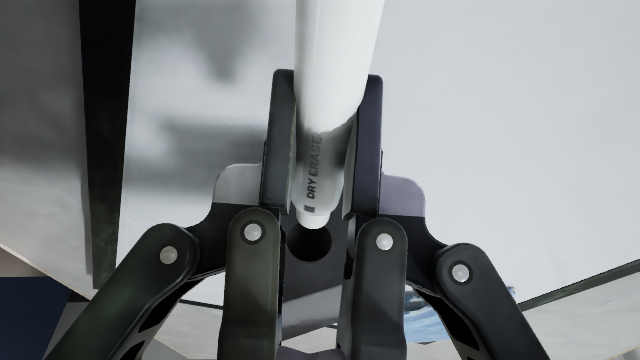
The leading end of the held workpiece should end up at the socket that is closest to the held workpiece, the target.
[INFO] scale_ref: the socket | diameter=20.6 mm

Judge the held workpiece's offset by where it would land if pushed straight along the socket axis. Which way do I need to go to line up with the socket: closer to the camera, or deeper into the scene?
Deeper into the scene.

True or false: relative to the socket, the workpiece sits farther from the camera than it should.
False
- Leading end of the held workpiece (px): [312, 215]
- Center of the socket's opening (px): [309, 240]
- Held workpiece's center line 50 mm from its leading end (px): [323, 127]
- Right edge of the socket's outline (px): [331, 242]
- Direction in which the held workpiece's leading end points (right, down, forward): [-0.08, 0.59, 0.80]
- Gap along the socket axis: 2.51 cm
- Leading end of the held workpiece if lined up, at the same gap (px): [311, 211]
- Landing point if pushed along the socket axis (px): [310, 244]
